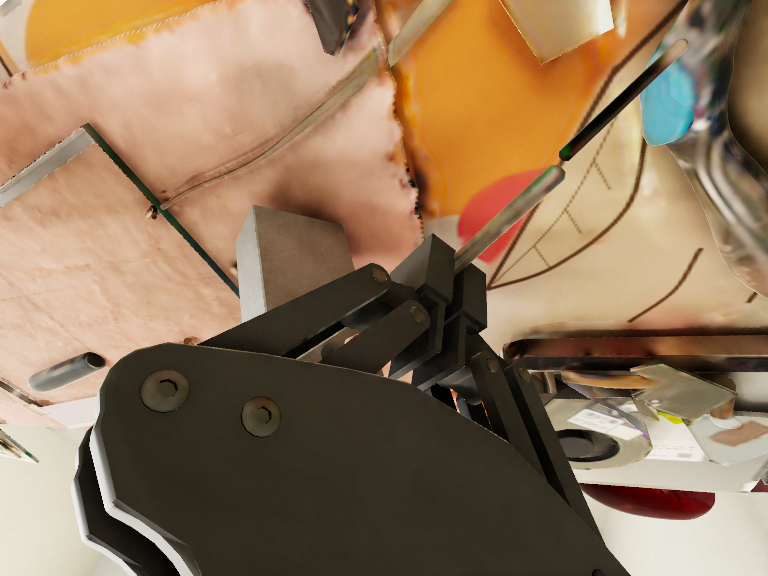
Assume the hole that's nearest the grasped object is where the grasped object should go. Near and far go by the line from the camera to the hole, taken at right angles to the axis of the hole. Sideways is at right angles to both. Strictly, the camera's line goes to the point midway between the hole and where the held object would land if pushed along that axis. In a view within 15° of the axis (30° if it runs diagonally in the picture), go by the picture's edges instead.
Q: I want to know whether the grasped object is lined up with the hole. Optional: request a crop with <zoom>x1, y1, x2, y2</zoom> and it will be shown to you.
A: <zoom>290, 320, 390, 420</zoom>
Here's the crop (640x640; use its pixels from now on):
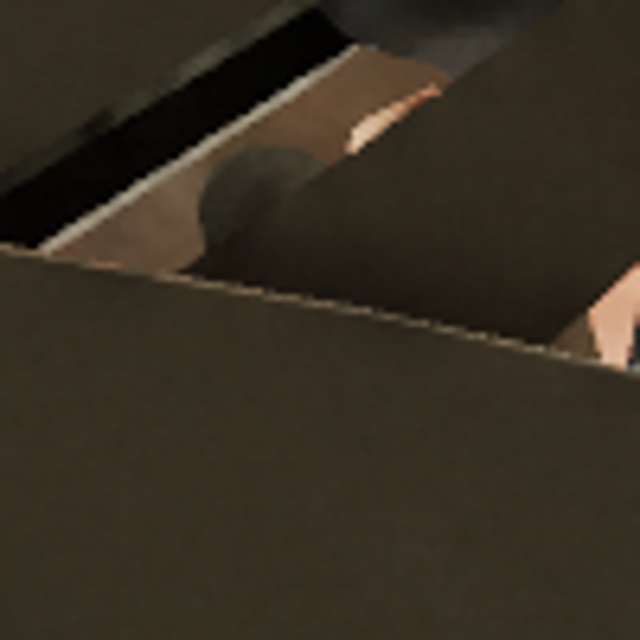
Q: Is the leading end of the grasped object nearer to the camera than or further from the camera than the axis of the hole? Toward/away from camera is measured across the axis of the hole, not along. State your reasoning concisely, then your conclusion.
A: Leading end at (414, 203), hole at (290, 232)
Gap along the axis ≈ 11.3 mm
Pushed straight in, it lands at (310, 300)
Its miss has a component of 32.0 px nearer to the camera
Scale that way ≈ 15.22 px/mm
Offset = 32.0 / 15.22 = 2.1 mm
So: nearer
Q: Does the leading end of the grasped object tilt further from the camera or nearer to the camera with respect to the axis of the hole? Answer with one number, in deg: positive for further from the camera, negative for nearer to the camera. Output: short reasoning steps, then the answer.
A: Leading end at (414, 203)
10 mm back along its center line: (530, 95)
If it were straight, that would be at (516, 106)
The difference has a component of 19.1 px further from the camera
At about 15.22 px/mm, that's 19.1 / 15.22 = 1.3 mm
Its rear end leans asin(1.3 / 10) = 7° that way, so its leading end points nearer to the camera
So: -7
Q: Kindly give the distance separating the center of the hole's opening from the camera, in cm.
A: 13.6 cm
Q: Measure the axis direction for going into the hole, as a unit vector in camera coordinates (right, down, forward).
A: [-0.53, 0.56, 0.64]
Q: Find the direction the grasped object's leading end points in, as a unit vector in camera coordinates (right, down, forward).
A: [-0.59, 0.60, 0.54]
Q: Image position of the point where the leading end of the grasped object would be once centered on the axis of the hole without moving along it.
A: (391, 133)
